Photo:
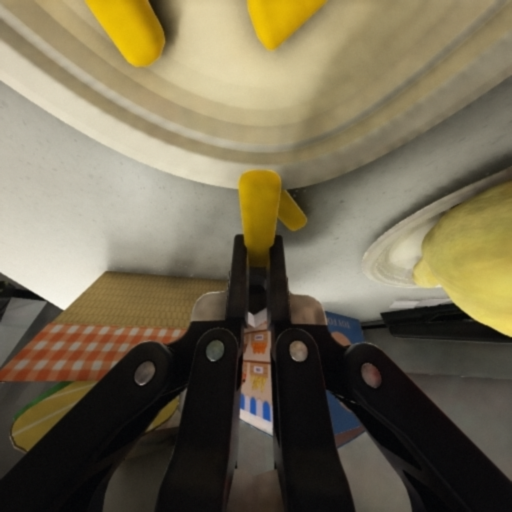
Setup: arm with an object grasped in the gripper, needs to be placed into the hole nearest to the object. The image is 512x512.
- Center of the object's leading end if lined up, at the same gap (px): (253,275)
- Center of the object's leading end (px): (258,261)
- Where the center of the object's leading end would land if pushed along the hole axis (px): (258,270)
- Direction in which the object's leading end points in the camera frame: [0.01, 0.55, 0.83]
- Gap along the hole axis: 11 mm
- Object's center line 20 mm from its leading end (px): (259,235)
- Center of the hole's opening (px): (253,284)
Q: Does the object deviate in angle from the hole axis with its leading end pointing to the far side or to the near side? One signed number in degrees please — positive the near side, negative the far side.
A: +1
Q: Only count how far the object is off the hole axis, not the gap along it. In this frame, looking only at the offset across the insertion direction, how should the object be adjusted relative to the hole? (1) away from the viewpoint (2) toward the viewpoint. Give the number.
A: 2
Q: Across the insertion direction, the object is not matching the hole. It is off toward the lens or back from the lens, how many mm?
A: Back from the lens, 8 mm.
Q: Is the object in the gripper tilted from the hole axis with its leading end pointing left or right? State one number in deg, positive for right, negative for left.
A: 0
